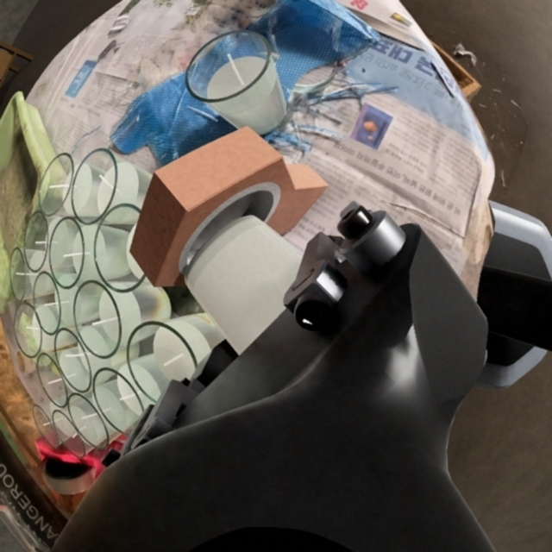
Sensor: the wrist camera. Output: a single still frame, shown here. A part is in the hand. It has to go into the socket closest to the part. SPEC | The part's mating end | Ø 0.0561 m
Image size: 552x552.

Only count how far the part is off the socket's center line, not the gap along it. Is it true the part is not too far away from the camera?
No
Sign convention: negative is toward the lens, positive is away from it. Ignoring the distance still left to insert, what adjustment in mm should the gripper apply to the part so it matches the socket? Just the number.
-2.5
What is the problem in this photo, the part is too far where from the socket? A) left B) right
A
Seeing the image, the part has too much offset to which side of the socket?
The left
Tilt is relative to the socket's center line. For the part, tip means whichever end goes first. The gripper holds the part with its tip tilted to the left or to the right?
The tip is tilted to the left.
